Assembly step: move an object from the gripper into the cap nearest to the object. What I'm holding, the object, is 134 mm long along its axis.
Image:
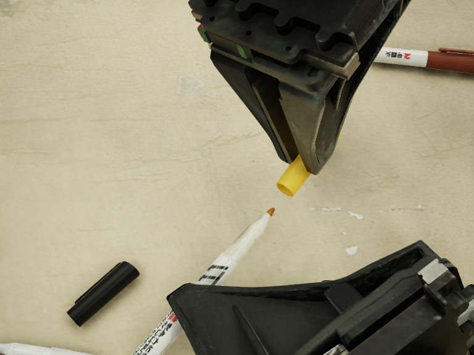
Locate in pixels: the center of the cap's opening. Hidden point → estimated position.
(284, 189)

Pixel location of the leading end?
(274, 208)

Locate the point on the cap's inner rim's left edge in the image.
(277, 184)

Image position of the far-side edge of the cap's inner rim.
(282, 192)

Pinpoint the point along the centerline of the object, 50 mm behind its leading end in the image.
(207, 285)

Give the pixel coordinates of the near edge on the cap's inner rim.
(286, 187)

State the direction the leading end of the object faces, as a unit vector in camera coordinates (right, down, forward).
[0.65, -0.72, 0.25]

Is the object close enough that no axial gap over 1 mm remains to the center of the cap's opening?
no

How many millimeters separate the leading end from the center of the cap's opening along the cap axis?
10 mm

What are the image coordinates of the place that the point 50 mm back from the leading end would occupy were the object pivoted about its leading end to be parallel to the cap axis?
(212, 288)

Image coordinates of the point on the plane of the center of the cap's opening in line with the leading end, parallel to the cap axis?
(286, 192)

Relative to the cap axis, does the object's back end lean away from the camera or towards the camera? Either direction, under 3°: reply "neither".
neither

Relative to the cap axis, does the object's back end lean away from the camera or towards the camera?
away

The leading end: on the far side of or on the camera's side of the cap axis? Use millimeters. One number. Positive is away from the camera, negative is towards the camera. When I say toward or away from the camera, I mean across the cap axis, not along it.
1

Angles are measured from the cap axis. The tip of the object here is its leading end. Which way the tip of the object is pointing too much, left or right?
It points too much to the right.

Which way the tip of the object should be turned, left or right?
It should be turned to the left.

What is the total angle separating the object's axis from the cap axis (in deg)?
4°
